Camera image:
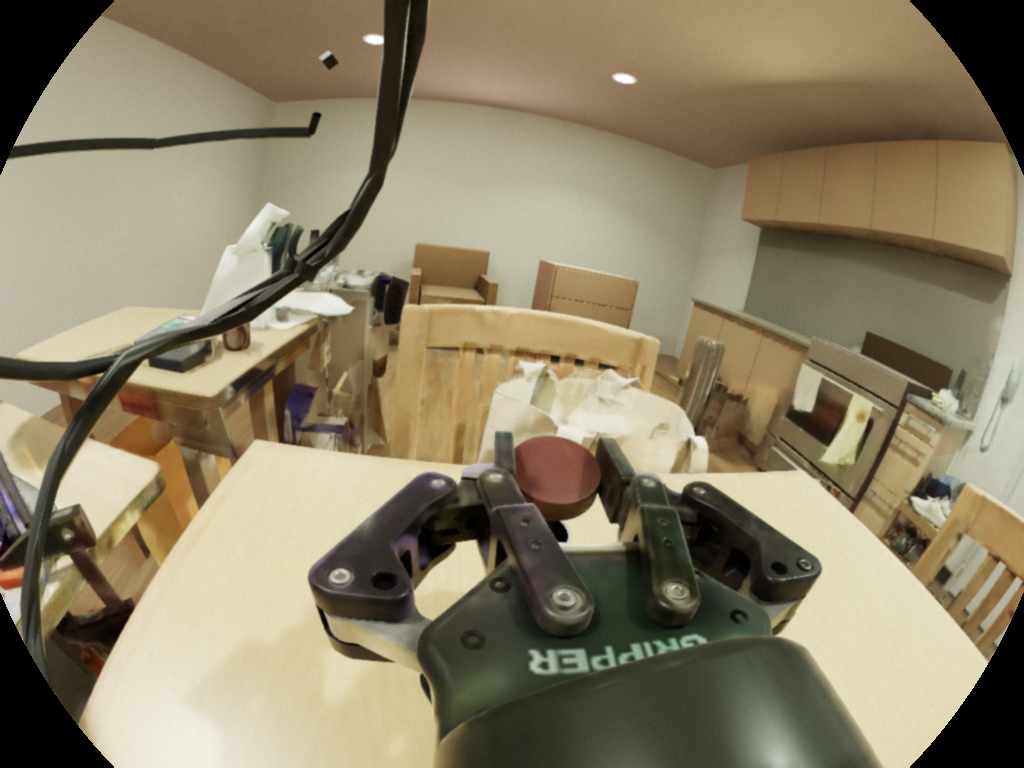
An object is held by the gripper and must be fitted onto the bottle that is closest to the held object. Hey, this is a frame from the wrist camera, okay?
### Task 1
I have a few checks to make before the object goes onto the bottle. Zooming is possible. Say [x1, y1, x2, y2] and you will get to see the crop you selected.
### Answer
[480, 450, 690, 660]
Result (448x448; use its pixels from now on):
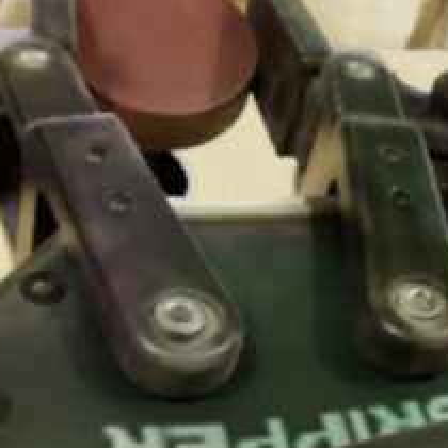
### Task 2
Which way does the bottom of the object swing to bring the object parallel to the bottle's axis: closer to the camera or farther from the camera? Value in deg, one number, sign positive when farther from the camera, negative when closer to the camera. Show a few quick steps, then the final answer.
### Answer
If it were straight, the object would be seen about 56° from end-on
It's seen about 42° from end-on
Its top leans 56 - 42 = 14° closer to the camera, so its bottom points farther from the camera
Answer: -14
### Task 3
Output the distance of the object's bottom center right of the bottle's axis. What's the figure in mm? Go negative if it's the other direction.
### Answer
-0.3
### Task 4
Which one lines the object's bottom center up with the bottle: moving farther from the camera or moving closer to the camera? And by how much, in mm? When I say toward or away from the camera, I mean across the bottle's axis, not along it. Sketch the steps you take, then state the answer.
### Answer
Bottom at (152, 70), bottle at (125, 172)
Gap along the axis ≈ 36.2 mm
Pushed straight on, it lands at (118, 192)
Its miss has a component of 21.9 px closer to the camera
Scale that way ≈ 2.81 px/mm
Offset = 21.9 / 2.81 = 7.8 mm
Answer: Farther, 7.8 mm
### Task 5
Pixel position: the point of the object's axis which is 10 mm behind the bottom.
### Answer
(160, 38)
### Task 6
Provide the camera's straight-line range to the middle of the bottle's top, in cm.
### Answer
19.9 cm
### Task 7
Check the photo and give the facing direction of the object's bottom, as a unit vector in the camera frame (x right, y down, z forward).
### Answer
[-0.10, 0.82, 0.56]
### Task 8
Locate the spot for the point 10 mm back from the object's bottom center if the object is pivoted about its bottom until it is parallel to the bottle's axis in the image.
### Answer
(162, 31)
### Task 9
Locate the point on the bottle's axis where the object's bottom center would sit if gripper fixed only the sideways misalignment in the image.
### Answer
(158, 51)
